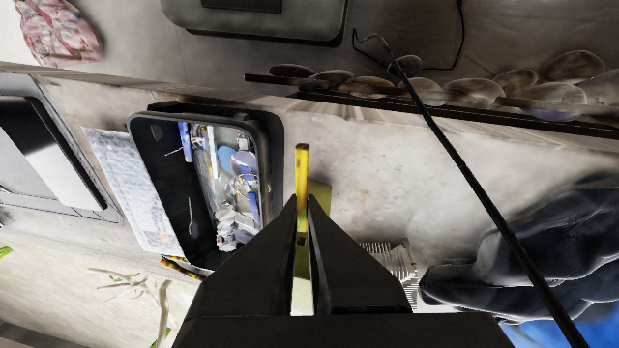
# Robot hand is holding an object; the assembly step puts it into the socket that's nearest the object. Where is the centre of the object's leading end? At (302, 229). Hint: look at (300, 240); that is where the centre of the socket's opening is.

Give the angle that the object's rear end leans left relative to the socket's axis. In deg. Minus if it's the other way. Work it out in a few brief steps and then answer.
Leading end at (302, 229)
50 mm back along its center line: (302, 164)
If it were straight, that would be at (314, 166)
The difference has a component of 12.1 px left
At about 1.81 px/mm, that's 12.1 / 1.81 = 6.7 mm
Its rear end leans asin(6.7 / 50) = 8° that way, so its leading end points right
=> 8
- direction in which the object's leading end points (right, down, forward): [-0.02, 0.87, 0.50]
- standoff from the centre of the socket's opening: 11.8 mm
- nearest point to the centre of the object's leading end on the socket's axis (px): (302, 229)
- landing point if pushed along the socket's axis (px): (300, 240)
